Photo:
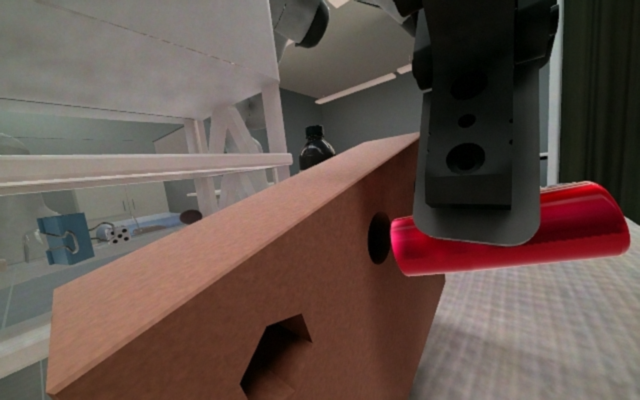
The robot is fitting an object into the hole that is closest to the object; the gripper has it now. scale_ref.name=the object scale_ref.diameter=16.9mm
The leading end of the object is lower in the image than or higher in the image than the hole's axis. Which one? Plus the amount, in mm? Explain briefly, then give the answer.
Leading end at [401, 246], hole at [380, 237]
Gap along the axis ≈ 8.6 mm
Pushed straight in, it lands at [375, 242]
Its miss has a component of 6.0 px toward the bottom of the picture
Scale that way ≈ 3.04 px/mm
Offset = 6.0 / 3.04 = 2.0 mm
So: lower, 2.0 mm

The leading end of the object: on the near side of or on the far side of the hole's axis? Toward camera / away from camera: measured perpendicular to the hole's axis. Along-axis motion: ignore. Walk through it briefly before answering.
Leading end at [401, 246], hole at [380, 237]
Gap along the axis ≈ 8.6 mm
Pushed straight in, it lands at [375, 242]
Its miss has a component of 4.4 px to the near side
Scale that way ≈ 1.36 px/mm
Offset = 4.4 / 1.36 = 3.2 mm
So: near side

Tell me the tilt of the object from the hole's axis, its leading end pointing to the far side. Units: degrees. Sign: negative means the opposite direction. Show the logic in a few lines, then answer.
If it were straight, the object would be seen about 70° from end-on
It's seen about 72° from end-on
Its rear end leans 72 - 70 = 2° to the far side, so its leading end points to the near side
So: -2

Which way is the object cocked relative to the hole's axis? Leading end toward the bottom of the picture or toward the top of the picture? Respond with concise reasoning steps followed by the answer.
Leading end at [401, 246]
30 mm back along its center line: [533, 227]
If it were straight, that would be at [541, 265]
The difference has a component of 38.3 px toward the top of the picture
At about 4.59 px/mm, that's 38.3 / 4.59 = 8.3 mm
Its rear end leans asin(8.3 / 30) = 16° that way, so its leading end points toward the bottom of the picture
So: down

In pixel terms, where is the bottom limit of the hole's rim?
[378, 264]

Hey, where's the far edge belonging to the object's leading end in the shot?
[410, 247]

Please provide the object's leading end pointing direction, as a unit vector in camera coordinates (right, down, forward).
[-0.79, 0.26, 0.56]

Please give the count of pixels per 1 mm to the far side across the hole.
1.3

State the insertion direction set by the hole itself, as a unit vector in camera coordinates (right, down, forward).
[-0.76, 0.00, 0.65]

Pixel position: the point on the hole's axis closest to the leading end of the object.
[406, 240]

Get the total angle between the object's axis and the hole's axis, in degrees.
16 degrees
